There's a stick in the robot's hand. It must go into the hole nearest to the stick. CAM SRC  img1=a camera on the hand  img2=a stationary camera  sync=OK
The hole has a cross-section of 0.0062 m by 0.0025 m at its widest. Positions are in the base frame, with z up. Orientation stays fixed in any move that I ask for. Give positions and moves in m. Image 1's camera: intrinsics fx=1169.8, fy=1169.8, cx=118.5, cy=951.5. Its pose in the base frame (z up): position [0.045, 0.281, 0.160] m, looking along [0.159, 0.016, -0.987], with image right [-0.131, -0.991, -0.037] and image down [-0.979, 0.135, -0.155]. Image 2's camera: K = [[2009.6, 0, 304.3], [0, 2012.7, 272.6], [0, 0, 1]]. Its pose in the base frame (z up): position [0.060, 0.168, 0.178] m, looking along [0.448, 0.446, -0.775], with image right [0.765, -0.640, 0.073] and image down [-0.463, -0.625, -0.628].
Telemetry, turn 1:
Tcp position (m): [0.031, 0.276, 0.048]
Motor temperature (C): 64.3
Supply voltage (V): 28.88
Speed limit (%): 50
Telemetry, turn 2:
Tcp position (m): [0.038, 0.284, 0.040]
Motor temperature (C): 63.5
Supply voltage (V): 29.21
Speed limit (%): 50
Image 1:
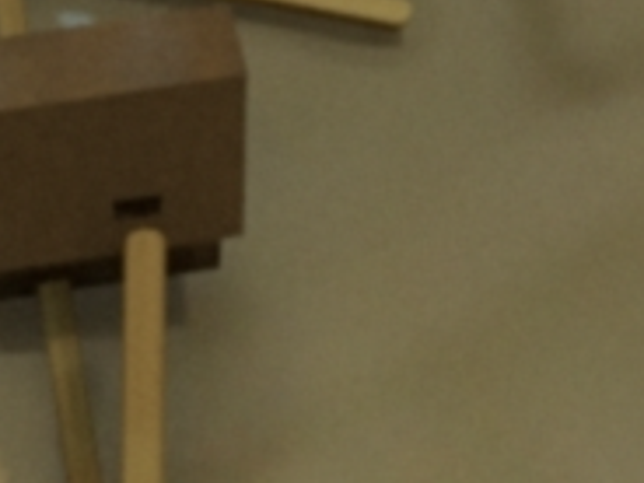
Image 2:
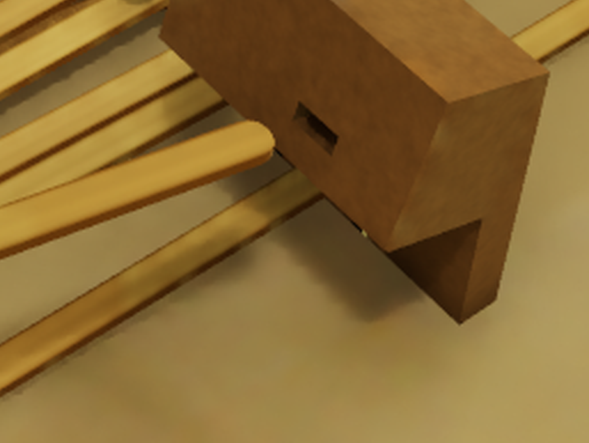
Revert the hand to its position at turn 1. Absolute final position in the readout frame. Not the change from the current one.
[0.031, 0.276, 0.048]

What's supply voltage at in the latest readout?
29.21 V

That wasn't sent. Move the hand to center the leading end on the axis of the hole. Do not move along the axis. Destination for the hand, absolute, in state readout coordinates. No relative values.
[0.038, 0.284, 0.039]
